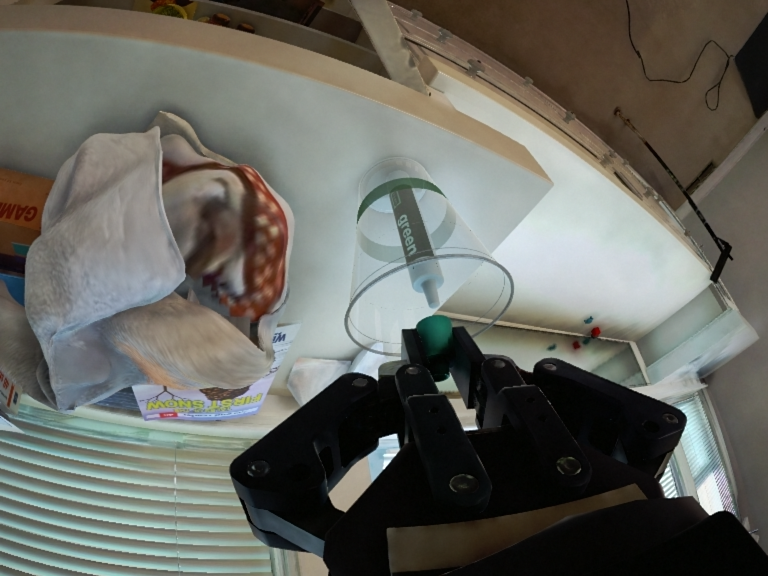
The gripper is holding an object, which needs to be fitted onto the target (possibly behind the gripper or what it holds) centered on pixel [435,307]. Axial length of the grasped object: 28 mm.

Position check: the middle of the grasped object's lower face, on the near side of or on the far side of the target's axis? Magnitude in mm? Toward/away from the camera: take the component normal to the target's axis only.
Near side, 10 mm

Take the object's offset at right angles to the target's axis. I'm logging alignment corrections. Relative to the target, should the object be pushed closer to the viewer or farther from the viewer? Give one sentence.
It should be pushed farther from the viewer.
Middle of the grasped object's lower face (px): (433, 324)
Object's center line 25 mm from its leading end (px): (437, 372)
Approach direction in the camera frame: [-0.16, -0.79, 0.59]
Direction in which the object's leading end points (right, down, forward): [-0.01, -0.80, 0.60]
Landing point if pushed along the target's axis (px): (426, 298)
